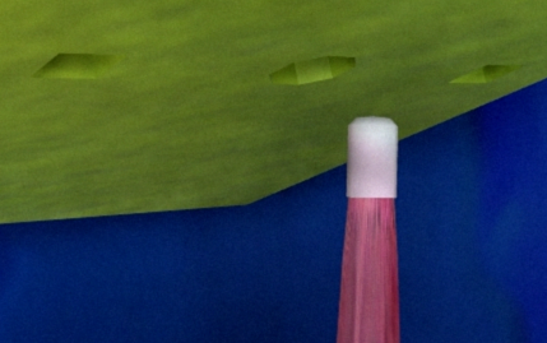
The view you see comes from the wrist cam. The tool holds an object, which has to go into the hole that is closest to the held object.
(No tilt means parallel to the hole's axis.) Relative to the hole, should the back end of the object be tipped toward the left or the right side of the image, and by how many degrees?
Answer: Toward the right side, 13 degrees
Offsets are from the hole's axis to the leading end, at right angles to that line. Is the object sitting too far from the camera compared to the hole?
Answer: No
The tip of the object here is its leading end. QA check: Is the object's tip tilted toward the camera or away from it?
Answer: The tip is tilted 10° toward the camera.
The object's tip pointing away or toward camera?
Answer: toward
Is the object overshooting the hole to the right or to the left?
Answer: right
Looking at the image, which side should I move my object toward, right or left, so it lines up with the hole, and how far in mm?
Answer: Left, 5.2 mm
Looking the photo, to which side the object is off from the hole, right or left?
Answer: Right
